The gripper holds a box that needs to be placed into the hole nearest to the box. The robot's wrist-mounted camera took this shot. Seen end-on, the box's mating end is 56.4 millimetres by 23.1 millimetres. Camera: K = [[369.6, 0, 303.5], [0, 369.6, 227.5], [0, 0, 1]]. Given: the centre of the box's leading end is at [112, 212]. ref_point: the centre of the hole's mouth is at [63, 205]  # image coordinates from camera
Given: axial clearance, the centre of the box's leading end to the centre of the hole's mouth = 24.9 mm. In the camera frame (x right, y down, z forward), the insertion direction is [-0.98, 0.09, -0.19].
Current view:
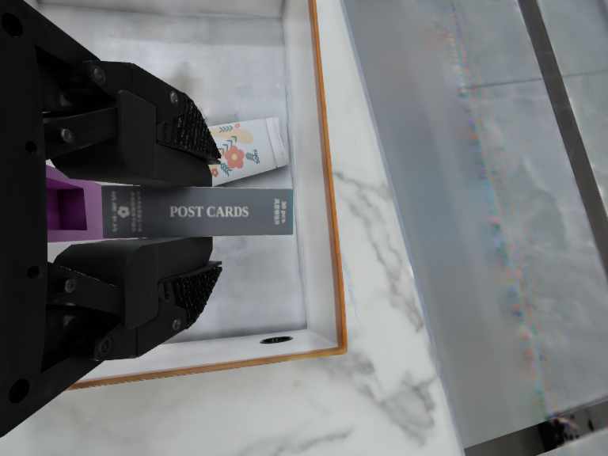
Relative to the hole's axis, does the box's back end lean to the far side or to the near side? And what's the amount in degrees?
far side, 8°
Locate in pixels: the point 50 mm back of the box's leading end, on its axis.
[214, 211]
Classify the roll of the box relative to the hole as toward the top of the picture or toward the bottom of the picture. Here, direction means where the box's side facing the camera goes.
down
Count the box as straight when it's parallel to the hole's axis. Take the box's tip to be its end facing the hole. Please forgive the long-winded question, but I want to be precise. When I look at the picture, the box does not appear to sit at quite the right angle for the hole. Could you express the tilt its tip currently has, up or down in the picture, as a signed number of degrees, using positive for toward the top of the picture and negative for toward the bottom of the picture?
+5°
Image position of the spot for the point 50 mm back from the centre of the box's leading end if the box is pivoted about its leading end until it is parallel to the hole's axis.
[214, 204]
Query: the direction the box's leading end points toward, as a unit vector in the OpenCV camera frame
[-0.95, 0.02, -0.33]
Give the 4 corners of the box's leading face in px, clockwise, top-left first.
[100, 184], [119, 191], [120, 232], [102, 238]
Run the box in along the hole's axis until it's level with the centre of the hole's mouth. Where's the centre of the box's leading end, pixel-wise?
[57, 216]
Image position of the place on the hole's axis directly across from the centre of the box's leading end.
[115, 202]
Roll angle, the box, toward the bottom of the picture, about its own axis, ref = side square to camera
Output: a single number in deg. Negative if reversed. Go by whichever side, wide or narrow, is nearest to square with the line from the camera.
0
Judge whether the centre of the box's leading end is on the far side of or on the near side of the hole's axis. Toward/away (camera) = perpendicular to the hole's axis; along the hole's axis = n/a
near side
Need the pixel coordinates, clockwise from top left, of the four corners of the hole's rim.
[30, 172], [83, 188], [87, 230], [35, 229]
